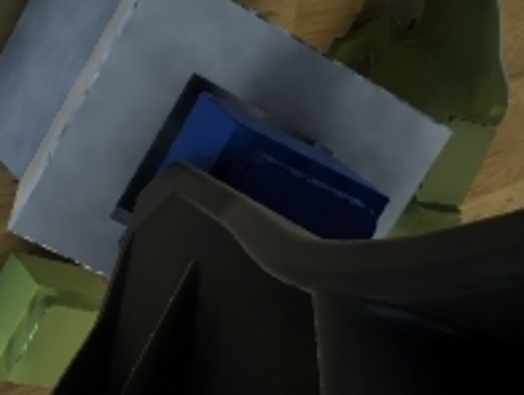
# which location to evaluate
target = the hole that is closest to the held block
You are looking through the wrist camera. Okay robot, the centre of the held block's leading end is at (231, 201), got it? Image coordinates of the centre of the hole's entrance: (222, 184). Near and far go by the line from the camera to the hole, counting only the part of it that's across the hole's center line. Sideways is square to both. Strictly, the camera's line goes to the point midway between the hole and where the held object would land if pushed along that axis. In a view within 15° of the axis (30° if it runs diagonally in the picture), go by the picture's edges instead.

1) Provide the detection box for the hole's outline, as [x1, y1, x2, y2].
[109, 71, 333, 288]

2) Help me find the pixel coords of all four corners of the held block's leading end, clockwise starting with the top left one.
(202, 90), (340, 161), (257, 300), (116, 243)

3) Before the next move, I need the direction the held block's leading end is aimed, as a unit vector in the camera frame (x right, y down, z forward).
[-0.27, -0.30, 0.92]

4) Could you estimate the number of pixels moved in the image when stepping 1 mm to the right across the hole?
5.1

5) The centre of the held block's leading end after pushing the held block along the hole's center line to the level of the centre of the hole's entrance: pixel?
(223, 187)

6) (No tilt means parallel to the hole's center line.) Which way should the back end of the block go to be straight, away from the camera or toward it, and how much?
Toward the camera, 8 degrees.

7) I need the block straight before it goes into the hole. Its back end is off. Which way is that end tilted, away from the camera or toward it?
Away from the camera.

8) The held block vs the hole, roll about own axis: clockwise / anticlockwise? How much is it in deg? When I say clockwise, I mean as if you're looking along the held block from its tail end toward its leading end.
1 deg anticlockwise

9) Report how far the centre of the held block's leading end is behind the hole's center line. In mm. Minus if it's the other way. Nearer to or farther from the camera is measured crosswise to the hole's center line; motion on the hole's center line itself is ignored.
+1
